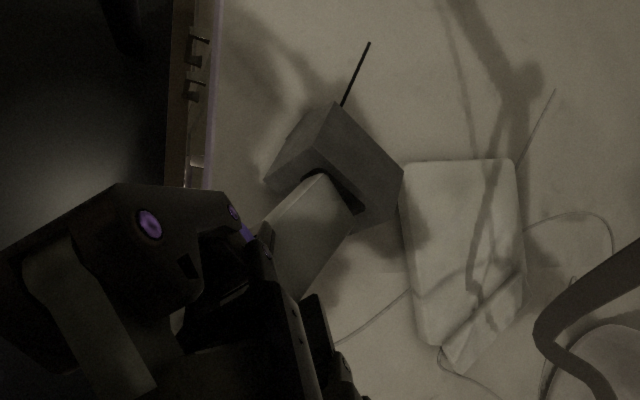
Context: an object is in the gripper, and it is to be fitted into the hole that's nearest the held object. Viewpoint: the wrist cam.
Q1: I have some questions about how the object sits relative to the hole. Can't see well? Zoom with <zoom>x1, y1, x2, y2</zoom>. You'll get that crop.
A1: <zoom>190, 100, 410, 320</zoom>
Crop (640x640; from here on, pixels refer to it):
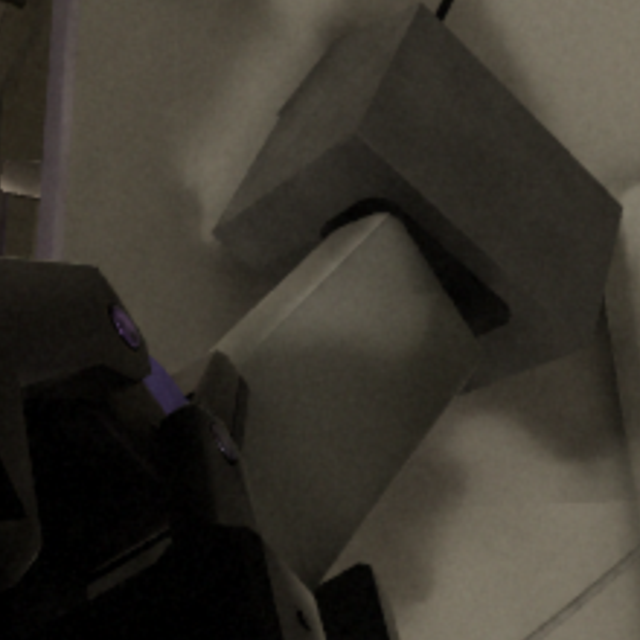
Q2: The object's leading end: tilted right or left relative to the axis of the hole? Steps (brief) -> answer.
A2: Leading end at (414, 288)
50 mm back along its center line: (282, 441)
If it were straight, that would be at (337, 486)
The difference has a component of 67.6 px left
At about 5.51 px/mm, that's 67.6 / 5.51 = 12.3 mm
Its rear end leans asin(12.3 / 50) = 14° that way, so its leading end points right
Answer: Right
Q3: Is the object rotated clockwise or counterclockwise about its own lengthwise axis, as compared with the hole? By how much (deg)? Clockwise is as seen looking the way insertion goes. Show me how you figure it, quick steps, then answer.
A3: Across its leading end, its midline runs from (368, 216) to (458, 357)
Matched to the hole, that would run from (362, 220) to (465, 355)
So it's rolled about 7° clockwise
Answer: Clockwise, 7 degrees
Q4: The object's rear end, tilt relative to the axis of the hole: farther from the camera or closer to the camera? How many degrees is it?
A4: Closer, 6 degrees
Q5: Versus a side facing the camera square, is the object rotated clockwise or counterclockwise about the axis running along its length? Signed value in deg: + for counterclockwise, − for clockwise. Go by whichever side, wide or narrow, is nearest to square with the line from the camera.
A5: -23
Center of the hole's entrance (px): (415, 274)
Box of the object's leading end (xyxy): [341, 205, 488, 364]
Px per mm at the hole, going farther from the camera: 3.0
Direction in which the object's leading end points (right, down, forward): [0.50, -0.55, 0.67]
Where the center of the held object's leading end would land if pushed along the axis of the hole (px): (421, 271)
